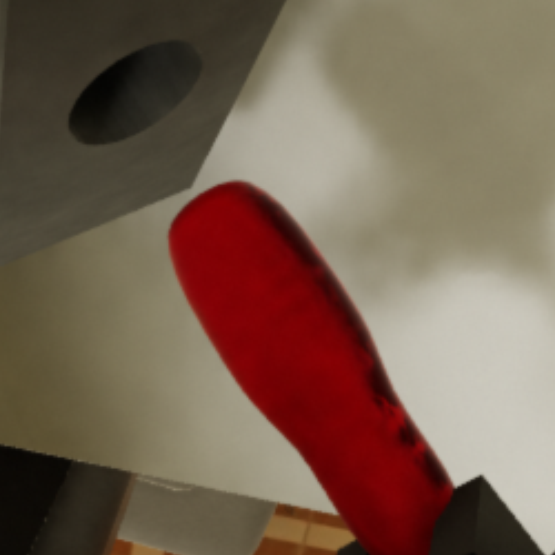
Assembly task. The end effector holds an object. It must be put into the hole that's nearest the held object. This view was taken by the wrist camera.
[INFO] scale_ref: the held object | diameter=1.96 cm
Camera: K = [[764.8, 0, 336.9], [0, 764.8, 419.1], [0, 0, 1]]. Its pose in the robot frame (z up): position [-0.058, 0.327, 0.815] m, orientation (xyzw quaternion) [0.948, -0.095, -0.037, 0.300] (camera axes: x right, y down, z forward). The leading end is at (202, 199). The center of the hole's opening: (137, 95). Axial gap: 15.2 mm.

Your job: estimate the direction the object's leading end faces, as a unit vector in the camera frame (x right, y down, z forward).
[-0.55, -0.84, -0.05]
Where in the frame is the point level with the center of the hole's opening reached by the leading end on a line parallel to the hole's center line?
(140, 104)
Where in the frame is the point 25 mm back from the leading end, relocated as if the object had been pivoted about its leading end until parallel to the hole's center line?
(302, 352)
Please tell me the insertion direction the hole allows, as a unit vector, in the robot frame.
[-0.40, 0.80, -0.45]
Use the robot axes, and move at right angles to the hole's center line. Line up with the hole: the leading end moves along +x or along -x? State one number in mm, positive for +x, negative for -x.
0.6
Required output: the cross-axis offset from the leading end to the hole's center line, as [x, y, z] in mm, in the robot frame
[0.6, 1.5, 2.2]
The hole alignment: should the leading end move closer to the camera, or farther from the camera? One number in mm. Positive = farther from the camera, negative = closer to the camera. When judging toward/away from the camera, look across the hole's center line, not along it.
-2.7
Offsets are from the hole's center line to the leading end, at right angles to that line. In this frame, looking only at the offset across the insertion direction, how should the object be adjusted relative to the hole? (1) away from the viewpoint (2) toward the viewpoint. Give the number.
2
